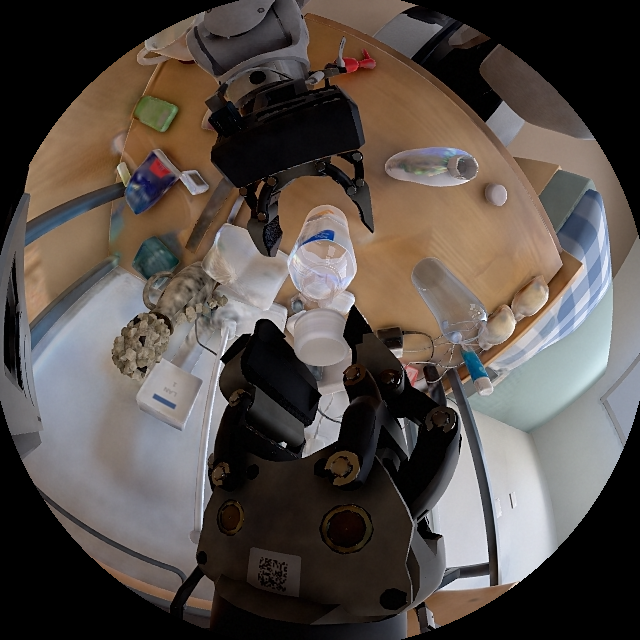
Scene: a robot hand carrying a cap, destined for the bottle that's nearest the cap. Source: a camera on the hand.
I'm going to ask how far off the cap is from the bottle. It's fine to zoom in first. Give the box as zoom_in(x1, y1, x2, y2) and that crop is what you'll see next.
zoom_in(250, 260, 380, 390)
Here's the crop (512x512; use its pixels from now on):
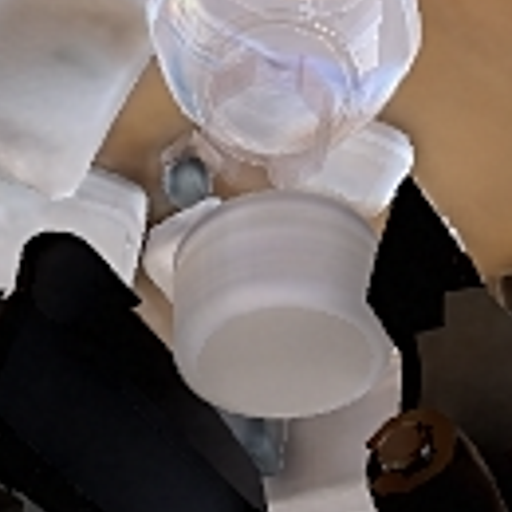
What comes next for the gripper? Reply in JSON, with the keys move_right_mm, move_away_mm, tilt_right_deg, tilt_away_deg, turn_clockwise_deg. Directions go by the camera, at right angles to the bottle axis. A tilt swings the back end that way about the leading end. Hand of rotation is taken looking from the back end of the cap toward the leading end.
{"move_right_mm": -4.0, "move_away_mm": 2.5, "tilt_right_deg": -6, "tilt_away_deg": -8, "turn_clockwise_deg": 0}
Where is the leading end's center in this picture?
(278,265)
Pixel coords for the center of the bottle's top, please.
(265,138)
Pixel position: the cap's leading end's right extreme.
(381,266)
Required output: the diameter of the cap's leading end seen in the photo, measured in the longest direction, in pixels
210 px
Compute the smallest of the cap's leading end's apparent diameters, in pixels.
142 px
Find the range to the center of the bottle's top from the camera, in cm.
16.0 cm
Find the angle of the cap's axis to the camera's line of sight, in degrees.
47.4°
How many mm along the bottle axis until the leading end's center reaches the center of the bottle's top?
38.1 mm
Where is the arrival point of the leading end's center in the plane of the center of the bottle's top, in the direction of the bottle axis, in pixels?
(288,129)
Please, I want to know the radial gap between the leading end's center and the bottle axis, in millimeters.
4.7 mm
